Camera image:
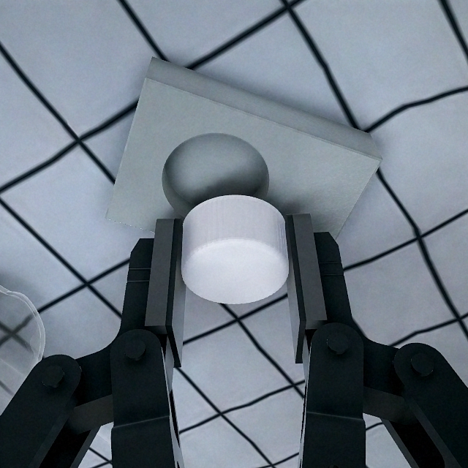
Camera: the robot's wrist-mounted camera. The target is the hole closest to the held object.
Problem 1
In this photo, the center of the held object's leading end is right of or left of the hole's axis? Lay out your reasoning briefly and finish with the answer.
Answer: Leading end at [234, 230], hole at [215, 182]
Gap along the axis ≈ 7.3 mm
Pushed straight in, it lands at [233, 217]
Its miss has a component of 17.8 px right
Scale that way ≈ 3.26 px/mm
Offset = 17.8 / 3.26 = 5.5 mm
Final answer: Right
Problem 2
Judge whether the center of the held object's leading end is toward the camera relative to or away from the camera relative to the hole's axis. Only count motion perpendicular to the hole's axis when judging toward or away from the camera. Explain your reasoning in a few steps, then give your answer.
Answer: Leading end at [234, 230], hole at [215, 182]
Gap along the axis ≈ 7.3 mm
Pushed straight in, it lands at [233, 217]
Its miss has a component of 35.2 px away from the camera
Scale that way ≈ 2.78 px/mm
Offset = 35.2 / 2.78 = 12.7 mm
Final answer: Away
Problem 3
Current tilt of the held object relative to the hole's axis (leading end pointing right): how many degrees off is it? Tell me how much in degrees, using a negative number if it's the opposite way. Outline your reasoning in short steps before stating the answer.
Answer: Leading end at [234, 230]
10 mm back along its center line: [234, 256]
If it were straight, that would be at [234, 250]
The difference has a component of 0.0 px right
At about 3.45 px/mm, that's 0.0 / 3.45 = 0.0 mm
Its back end leans asin(0.0 / 10) = 0° that way
Final answer: 0
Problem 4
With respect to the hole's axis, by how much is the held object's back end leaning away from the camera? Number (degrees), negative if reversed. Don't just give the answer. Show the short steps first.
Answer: If it were straight, the held object would be seen about 35° from end-on
It's seen about 49° from end-on
Its back end leans 49 - 35 = 14° away from the camera, so its leading end points toward the camera
Final answer: +14
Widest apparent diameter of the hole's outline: 107 px
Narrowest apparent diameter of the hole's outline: 93 px
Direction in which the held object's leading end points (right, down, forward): [-0.02, -0.76, 0.65]
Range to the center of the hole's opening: 16.9 cm
